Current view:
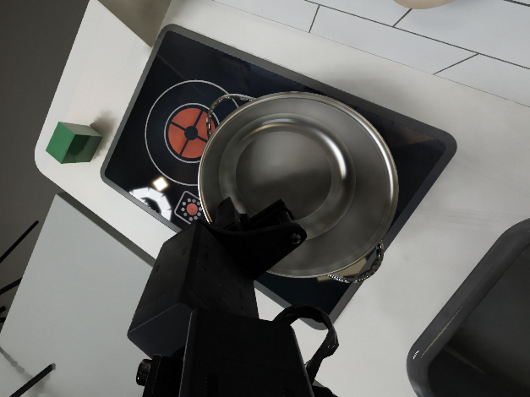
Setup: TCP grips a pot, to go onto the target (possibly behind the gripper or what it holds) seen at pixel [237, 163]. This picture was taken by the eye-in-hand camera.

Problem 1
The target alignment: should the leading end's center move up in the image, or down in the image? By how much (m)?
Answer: up, 0.0107 m

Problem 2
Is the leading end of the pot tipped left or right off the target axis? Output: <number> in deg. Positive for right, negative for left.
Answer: 0
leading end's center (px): (280, 176)
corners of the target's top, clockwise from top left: (167, 28), (450, 144), (322, 326), (102, 175)
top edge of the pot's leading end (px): (280, 122)
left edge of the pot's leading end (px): (227, 174)
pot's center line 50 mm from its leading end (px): (285, 184)
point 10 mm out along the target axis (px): (235, 163)

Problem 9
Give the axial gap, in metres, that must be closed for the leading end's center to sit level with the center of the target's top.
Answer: Unclear when looking along the axis: about 0.0000 to 0.0130 m. A look from the side would settle it.
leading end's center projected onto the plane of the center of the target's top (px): (280, 175)
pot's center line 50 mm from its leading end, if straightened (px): (285, 185)
